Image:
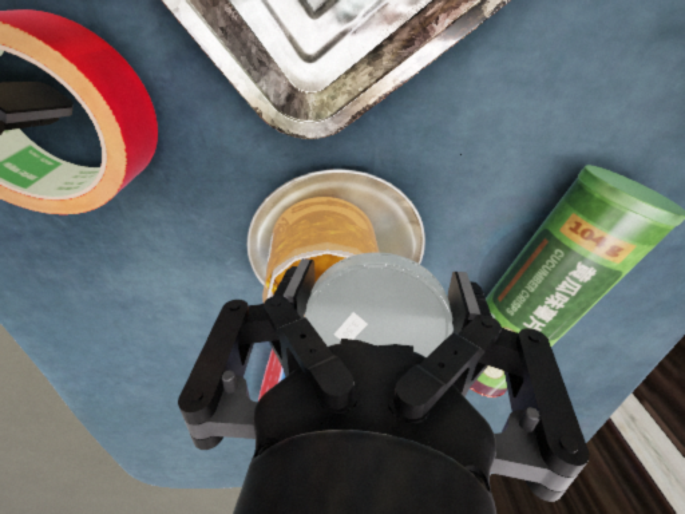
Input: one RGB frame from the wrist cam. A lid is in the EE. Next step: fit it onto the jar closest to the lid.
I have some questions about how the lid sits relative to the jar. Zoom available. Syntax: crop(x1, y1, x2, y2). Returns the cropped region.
crop(160, 110, 520, 470)
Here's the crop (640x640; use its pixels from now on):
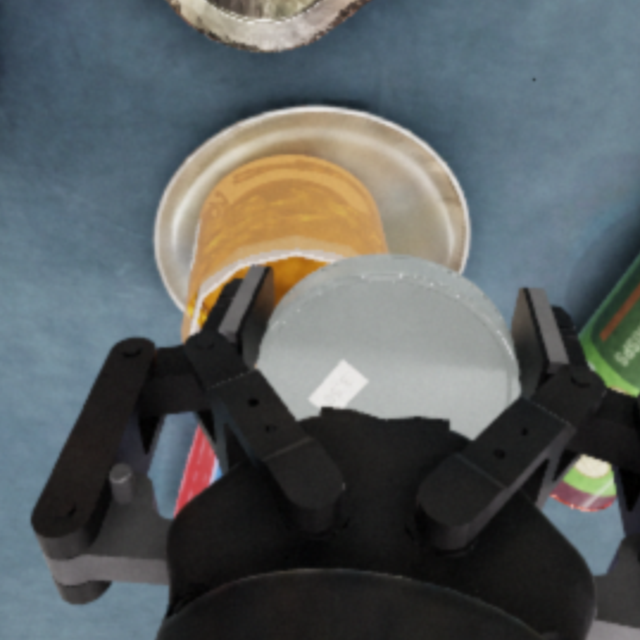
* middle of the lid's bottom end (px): [385, 369]
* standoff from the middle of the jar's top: 25.0 mm
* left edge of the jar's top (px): [192, 346]
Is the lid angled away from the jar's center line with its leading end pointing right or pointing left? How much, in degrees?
right, 9 degrees
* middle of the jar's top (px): [294, 336]
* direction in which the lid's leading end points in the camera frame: [0.12, -0.40, 0.91]
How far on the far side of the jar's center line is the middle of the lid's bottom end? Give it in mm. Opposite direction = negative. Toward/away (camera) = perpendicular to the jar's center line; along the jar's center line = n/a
-4.8
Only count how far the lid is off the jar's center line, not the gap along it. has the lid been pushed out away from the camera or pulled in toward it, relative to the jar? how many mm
pulled in toward the camera, 4.8 mm
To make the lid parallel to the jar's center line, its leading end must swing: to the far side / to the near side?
near side
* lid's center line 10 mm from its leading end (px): [384, 386]
